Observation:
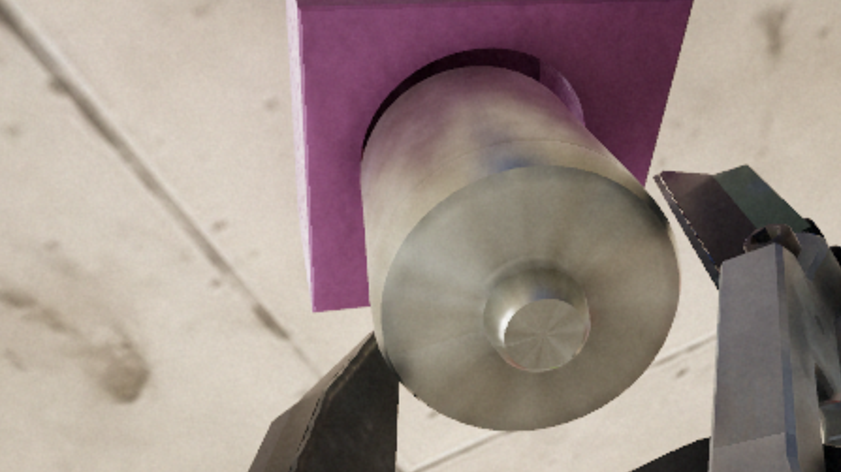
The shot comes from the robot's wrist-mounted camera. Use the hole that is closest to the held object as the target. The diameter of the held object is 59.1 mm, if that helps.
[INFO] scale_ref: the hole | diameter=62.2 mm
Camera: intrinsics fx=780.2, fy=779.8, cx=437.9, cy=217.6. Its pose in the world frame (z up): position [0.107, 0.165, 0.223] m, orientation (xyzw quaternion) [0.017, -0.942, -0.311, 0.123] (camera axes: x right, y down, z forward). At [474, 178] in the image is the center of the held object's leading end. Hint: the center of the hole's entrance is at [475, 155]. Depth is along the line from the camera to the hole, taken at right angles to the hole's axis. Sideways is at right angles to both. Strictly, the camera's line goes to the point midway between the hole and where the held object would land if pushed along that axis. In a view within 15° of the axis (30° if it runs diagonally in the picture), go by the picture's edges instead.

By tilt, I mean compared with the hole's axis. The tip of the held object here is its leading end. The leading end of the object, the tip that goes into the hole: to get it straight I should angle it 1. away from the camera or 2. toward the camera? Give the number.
2
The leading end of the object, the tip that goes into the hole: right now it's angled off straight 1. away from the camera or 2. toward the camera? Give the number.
1
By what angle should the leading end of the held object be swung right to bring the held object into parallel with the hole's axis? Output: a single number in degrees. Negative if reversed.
0
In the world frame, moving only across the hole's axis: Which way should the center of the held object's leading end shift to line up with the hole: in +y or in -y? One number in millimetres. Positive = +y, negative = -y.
-0.9
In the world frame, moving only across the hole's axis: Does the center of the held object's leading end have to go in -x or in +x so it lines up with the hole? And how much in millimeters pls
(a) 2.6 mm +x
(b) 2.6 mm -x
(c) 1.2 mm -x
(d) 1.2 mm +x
b
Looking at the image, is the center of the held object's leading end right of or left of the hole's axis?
left
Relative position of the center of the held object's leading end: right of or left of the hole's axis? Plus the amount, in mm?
left, 2.7 mm
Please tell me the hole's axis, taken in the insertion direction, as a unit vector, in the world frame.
[0.00, 0.00, -1.00]
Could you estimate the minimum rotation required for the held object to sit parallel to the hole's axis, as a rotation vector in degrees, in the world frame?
[-13, -7, 0]
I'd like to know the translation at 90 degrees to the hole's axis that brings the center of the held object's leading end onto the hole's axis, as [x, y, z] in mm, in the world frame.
[-2.6, -0.9, 0.0]
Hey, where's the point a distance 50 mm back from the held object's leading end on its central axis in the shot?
[513, 265]
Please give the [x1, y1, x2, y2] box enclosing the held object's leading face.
[360, 65, 585, 279]
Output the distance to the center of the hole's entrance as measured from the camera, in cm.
21.1 cm
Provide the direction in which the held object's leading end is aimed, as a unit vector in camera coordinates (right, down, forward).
[-0.11, -0.40, 0.91]
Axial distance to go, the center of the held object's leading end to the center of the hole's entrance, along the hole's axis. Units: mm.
9.7 mm
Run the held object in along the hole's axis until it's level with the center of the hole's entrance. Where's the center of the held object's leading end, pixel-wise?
[465, 158]
